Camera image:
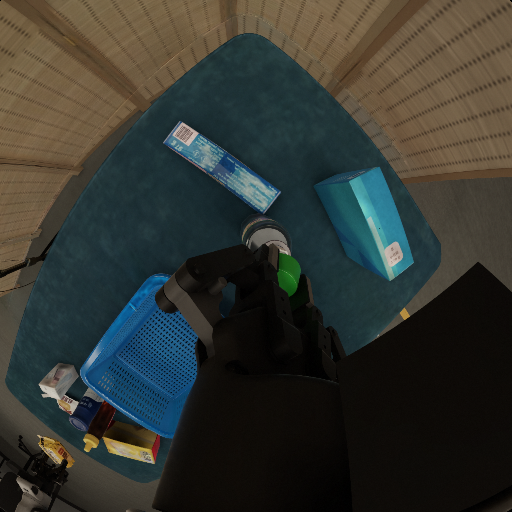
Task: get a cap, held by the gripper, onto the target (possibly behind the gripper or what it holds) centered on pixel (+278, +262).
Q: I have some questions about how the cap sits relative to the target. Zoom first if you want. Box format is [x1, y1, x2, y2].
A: [230, 230, 330, 330]
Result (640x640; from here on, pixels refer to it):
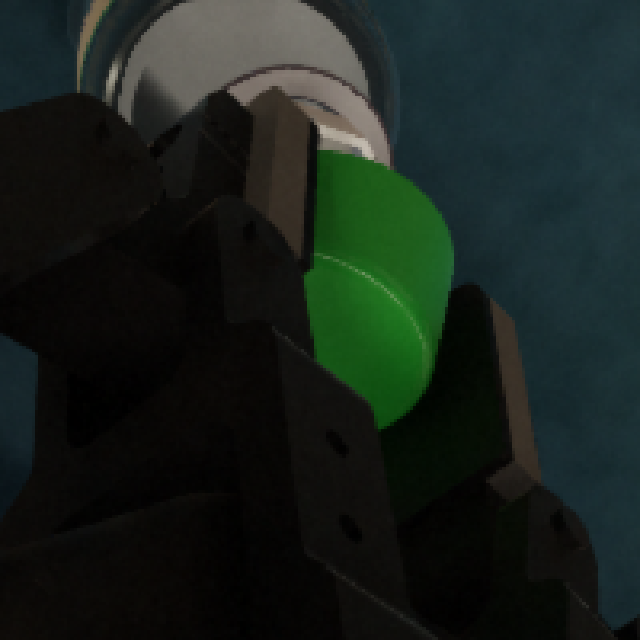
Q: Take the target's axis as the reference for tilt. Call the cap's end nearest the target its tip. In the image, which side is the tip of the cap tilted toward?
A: Right
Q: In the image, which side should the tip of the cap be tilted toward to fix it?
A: Left
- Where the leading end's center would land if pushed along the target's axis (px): (293, 189)
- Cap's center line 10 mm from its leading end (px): (316, 302)
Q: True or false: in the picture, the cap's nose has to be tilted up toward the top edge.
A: False
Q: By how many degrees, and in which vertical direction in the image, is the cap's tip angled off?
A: 22° up
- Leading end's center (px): (332, 251)
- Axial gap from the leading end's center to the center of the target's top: 32 mm
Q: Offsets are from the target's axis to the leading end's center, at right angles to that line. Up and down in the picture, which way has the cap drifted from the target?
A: Up
